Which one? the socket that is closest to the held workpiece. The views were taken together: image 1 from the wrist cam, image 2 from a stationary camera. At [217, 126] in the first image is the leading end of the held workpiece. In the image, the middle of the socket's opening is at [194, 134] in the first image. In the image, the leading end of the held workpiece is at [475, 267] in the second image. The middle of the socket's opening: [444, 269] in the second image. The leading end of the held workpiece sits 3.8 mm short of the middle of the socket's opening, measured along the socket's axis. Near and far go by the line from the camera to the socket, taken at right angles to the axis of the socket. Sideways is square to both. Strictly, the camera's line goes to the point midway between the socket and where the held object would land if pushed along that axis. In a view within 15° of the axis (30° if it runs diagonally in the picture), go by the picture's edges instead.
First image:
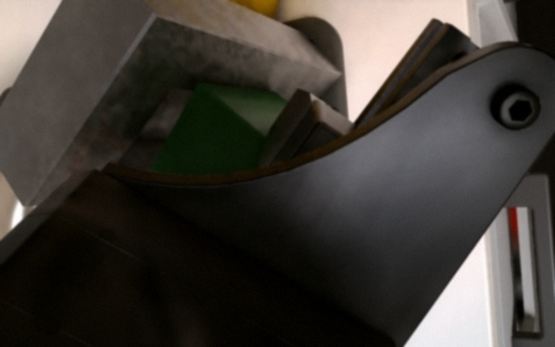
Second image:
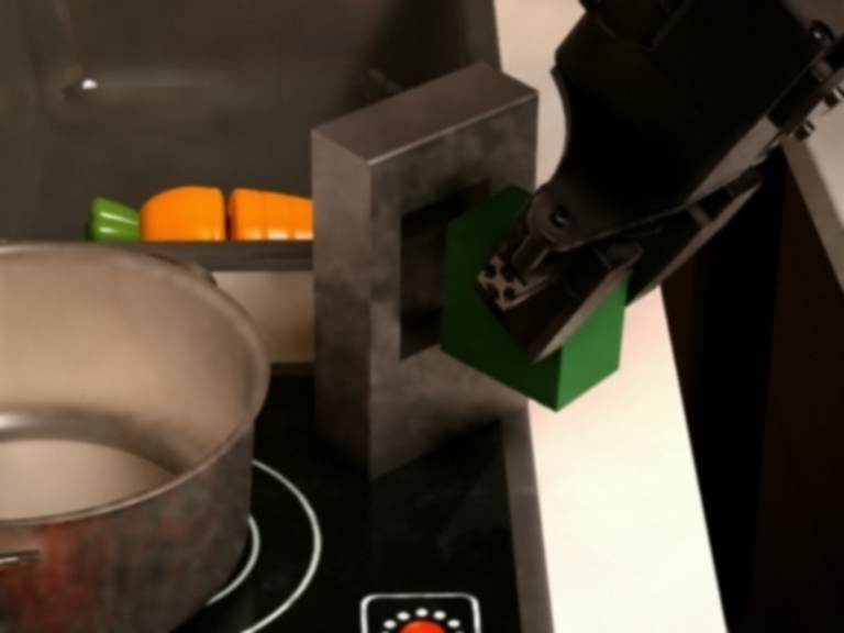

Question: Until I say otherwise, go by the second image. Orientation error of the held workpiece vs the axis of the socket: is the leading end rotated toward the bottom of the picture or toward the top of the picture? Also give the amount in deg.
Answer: 3.5 degrees down
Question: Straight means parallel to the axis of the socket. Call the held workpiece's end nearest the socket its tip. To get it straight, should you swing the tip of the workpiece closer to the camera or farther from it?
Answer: farther
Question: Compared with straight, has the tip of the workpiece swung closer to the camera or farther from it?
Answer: closer
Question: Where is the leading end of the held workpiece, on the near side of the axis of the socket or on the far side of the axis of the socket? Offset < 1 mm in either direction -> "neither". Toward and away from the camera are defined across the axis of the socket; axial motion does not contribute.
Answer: far side
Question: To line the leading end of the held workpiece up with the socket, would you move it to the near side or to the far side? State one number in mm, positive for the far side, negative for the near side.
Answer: -5
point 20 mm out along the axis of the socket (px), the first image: [236, 188]
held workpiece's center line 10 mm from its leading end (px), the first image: [243, 148]
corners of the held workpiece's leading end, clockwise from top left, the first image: [197, 81], [274, 90], [231, 158], [148, 169]
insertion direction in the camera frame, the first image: [-0.61, -0.74, 0.29]
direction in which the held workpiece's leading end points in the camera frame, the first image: [-0.73, -0.62, 0.30]
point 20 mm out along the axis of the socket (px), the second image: [498, 302]
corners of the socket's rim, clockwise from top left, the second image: [400, 216], [490, 177], [486, 321], [400, 361]
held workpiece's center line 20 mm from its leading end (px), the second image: [537, 298]
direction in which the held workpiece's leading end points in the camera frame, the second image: [-0.76, -0.40, 0.51]
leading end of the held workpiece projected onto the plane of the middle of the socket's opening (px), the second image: [465, 261]
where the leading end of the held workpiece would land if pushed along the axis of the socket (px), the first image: [209, 116]
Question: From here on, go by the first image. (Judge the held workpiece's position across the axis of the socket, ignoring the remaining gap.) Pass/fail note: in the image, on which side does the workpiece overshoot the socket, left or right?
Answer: Right
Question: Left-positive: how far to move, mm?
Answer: 6 mm
